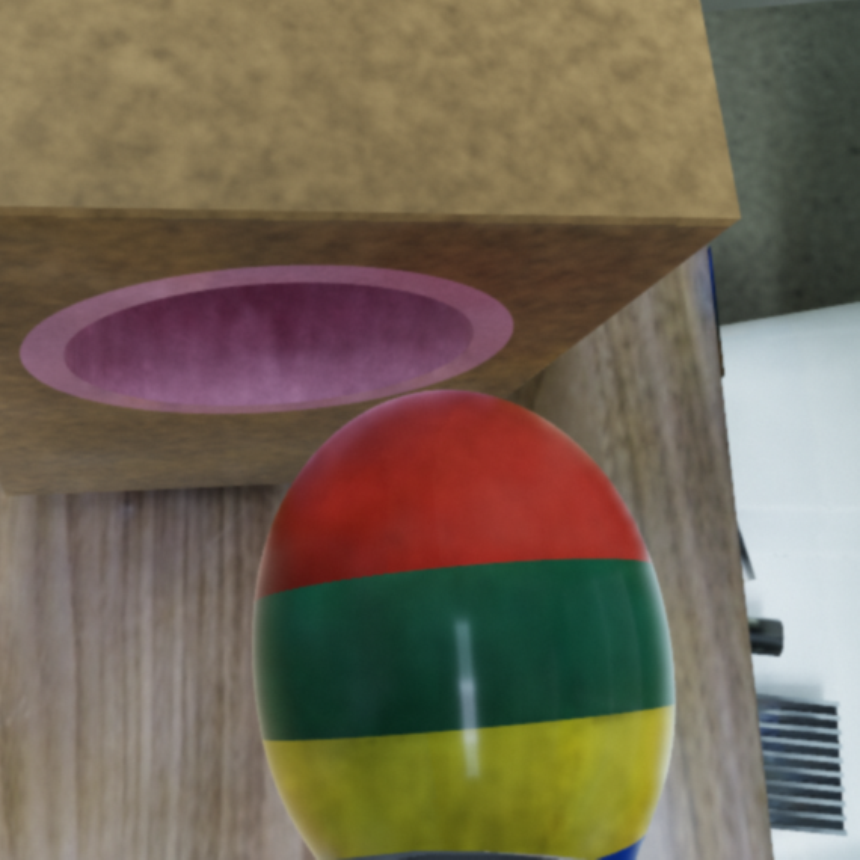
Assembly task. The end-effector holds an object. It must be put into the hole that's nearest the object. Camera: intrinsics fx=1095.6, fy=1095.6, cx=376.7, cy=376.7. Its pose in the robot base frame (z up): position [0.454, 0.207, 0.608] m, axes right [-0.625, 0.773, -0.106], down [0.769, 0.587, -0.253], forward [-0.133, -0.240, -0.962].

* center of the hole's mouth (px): [272, 354]
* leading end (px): [428, 394]
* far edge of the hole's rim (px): [288, 403]
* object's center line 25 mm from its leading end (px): [449, 567]
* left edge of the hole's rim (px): [70, 371]
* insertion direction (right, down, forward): [-0.09, -0.96, 0.26]
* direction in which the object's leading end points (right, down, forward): [-0.10, -0.96, 0.24]
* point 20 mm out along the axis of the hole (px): [281, 484]
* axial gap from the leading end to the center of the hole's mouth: 10 mm
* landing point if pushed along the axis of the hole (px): [422, 332]
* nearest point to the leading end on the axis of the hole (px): [276, 415]
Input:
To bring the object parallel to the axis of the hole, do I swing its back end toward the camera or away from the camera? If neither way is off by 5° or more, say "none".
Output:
none
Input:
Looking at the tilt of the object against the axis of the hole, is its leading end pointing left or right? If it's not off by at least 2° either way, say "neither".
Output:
neither
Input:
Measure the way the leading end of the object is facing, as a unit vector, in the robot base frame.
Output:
[-0.71, -0.71, 0.02]
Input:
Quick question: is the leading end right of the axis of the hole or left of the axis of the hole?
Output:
right
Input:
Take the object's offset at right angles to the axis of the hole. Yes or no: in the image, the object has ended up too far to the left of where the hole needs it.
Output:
No
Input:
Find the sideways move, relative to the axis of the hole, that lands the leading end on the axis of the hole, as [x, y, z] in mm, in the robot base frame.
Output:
[16.0, -16.5, -2.5]
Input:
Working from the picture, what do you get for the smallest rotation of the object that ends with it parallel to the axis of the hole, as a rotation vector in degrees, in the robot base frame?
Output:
[1, -1, -1]
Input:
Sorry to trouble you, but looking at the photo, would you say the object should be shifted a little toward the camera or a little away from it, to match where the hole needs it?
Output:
away
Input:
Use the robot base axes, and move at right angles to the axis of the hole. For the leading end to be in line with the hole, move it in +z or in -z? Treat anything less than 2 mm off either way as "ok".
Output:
-z
